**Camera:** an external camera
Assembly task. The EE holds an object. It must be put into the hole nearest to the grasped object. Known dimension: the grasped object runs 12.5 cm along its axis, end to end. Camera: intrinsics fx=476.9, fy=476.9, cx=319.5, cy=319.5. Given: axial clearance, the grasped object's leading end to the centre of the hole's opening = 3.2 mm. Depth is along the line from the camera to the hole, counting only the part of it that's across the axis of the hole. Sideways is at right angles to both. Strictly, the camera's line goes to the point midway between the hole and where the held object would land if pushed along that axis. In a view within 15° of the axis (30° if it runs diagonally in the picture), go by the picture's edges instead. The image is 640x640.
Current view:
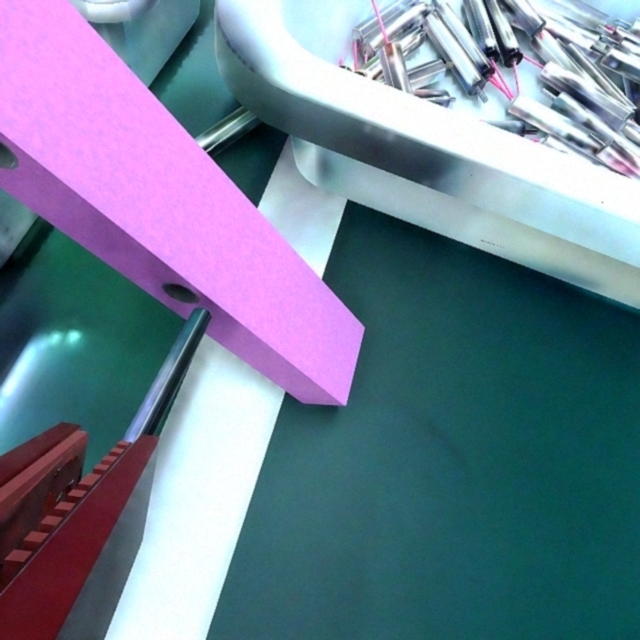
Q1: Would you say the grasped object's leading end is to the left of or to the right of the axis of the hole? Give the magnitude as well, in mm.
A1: 7.5 mm right

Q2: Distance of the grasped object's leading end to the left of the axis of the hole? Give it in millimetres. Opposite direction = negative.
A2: -7.5

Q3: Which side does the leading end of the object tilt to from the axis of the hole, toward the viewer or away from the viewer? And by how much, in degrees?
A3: 13 degrees away

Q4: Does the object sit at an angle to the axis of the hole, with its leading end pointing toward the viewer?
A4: No

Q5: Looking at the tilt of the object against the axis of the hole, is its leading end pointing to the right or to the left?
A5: Right

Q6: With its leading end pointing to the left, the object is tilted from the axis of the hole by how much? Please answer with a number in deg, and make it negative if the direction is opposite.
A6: -4
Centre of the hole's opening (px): (180, 293)
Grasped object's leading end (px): (203, 311)
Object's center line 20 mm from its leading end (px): (172, 371)
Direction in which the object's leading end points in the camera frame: [0.22, -0.74, 0.63]
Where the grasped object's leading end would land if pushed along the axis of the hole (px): (208, 301)
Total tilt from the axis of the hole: 13 degrees
